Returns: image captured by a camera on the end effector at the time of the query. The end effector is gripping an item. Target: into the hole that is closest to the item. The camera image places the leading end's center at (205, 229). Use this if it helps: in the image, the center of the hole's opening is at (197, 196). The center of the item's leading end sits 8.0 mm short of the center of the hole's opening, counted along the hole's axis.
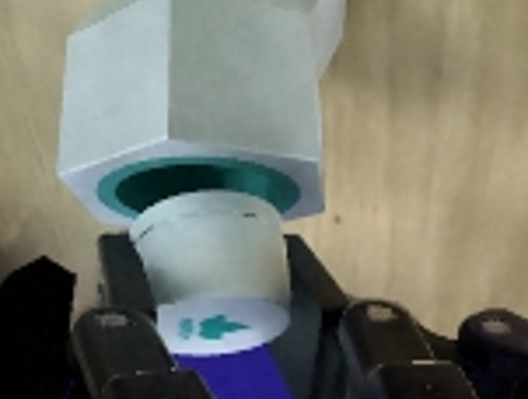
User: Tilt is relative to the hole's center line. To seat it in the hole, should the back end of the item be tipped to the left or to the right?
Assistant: left
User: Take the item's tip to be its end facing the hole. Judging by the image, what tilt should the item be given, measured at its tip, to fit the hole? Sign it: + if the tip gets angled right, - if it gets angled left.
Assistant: 5.3°
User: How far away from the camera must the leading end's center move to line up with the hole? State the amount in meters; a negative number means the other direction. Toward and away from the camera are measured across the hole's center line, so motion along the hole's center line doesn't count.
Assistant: 0.0029
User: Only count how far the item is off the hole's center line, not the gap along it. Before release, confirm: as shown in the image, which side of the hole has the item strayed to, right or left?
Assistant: Right
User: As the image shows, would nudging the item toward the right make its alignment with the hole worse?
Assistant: Yes
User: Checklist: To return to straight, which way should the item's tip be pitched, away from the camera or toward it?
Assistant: The tip should be pitched 10.6° toward the camera.
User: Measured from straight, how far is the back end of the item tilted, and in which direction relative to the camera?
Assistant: 10.6°, toward the camera
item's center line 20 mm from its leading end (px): (213, 325)
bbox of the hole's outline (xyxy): [114, 164, 280, 222]
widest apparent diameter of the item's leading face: 151 px
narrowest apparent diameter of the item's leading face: 73 px
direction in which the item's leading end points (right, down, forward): [0.02, -0.83, 0.55]
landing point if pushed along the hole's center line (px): (206, 191)
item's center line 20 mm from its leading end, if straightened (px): (203, 330)
